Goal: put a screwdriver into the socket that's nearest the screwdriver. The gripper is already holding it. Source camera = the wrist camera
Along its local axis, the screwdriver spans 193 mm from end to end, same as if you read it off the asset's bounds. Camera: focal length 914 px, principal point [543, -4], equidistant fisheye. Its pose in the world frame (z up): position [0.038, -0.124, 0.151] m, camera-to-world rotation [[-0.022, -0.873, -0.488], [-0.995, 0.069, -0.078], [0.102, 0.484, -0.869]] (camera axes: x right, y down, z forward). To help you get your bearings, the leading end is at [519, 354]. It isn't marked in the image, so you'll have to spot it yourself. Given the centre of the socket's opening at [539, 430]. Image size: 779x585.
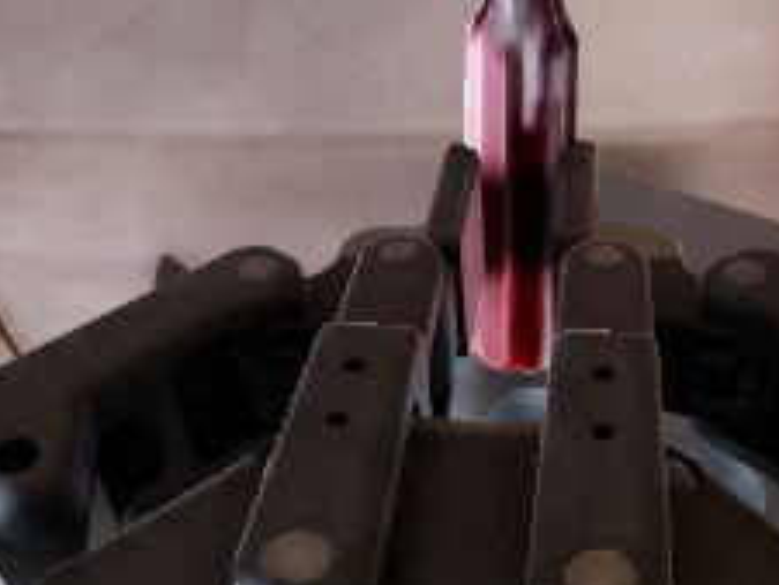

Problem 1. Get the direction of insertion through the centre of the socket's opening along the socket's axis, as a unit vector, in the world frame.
[-1.00, 0.00, 0.00]

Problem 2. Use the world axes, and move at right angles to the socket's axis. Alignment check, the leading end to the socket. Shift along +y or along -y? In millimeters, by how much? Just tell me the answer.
-y, 2.6 mm

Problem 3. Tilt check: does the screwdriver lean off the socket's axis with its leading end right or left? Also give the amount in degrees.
Left, 3°

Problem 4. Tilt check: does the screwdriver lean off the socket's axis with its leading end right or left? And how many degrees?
Left, 3°

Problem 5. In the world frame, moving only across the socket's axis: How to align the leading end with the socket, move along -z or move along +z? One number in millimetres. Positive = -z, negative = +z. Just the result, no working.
-9.1

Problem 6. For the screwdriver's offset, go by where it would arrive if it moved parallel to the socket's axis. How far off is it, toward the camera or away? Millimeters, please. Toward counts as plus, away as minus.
-8.9 mm

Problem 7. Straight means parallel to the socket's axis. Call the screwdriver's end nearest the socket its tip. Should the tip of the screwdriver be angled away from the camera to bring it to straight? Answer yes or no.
yes
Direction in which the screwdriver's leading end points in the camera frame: [-0.01, 0.98, 0.18]
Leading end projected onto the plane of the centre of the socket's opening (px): [522, 396]
